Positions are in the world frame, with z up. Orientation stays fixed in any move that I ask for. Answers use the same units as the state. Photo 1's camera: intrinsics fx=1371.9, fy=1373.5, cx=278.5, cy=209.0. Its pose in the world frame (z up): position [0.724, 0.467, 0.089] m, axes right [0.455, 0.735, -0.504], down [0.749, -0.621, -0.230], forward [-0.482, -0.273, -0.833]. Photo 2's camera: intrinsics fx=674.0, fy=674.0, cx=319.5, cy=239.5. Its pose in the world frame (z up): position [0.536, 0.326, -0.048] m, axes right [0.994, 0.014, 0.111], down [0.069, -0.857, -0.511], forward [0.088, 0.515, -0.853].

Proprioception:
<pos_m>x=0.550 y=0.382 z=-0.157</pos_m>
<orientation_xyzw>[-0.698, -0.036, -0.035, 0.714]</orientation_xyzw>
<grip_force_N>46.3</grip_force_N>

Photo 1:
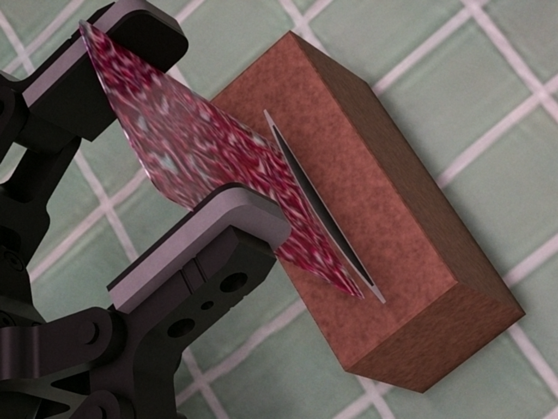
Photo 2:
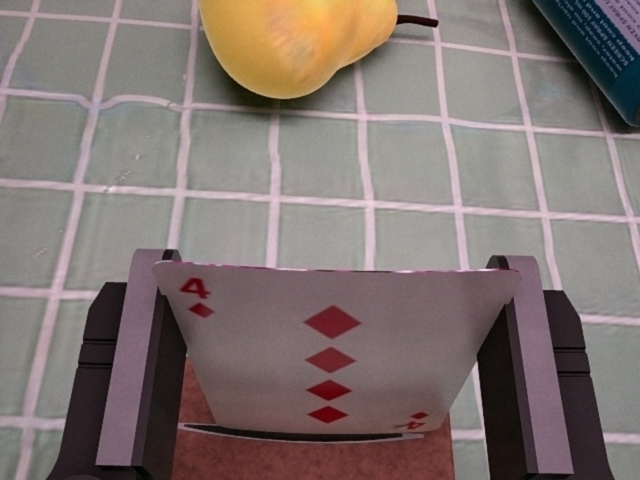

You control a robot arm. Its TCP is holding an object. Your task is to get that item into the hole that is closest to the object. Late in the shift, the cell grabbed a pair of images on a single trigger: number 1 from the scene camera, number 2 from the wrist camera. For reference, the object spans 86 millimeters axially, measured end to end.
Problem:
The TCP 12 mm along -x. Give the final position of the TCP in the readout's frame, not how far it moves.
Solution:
x=0.538 y=0.382 z=-0.157
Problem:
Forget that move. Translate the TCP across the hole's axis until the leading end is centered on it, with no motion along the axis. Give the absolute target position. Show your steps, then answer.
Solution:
Now at x=0.550 y=0.382 z=-0.157
Move by x=-0.008 y=0.000 z=0.000
x: 0.550 - 0.008 = 0.542
y: 0.382 + 0.000 = 0.382
z: -0.157 + 0.000 = -0.157
Final answer: x=0.542 y=0.382 z=-0.157
